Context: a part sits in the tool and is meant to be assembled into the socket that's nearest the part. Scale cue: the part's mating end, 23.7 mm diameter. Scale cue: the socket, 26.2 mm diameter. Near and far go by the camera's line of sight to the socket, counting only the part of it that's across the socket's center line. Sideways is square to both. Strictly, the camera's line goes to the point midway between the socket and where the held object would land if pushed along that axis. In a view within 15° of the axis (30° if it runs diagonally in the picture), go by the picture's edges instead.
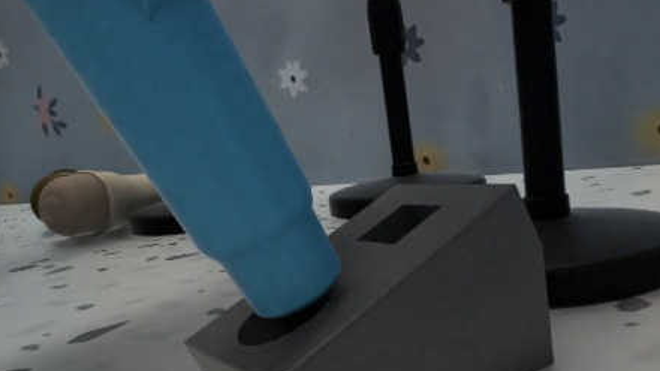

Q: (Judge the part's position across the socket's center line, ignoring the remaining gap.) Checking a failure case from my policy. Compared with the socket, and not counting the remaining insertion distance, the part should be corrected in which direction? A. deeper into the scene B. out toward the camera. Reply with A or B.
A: A

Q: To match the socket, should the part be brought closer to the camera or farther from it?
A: Farther

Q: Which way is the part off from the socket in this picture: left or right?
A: right

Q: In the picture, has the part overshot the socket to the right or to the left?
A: It has overshot to the right.
